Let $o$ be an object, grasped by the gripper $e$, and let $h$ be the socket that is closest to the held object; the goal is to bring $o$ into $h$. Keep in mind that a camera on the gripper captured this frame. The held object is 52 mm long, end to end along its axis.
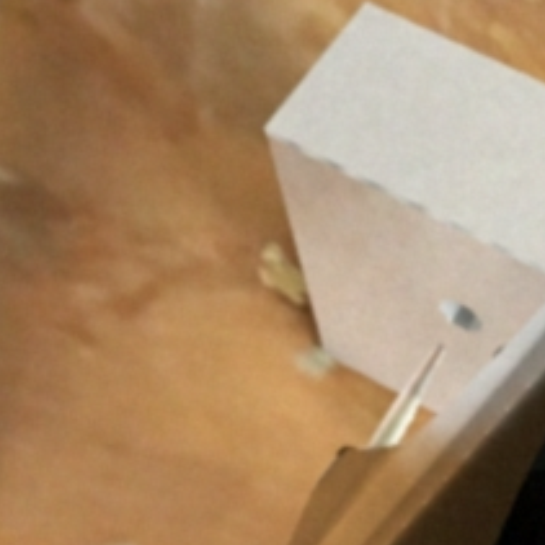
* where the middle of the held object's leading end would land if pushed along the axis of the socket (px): (461, 312)
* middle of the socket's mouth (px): (460, 316)
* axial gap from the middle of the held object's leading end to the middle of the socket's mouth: 7.4 mm
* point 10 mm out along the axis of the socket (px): (435, 358)
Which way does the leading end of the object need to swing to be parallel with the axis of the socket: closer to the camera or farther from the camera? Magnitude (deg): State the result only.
2.6° closer
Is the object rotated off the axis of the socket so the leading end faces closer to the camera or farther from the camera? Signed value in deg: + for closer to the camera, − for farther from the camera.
-2.6
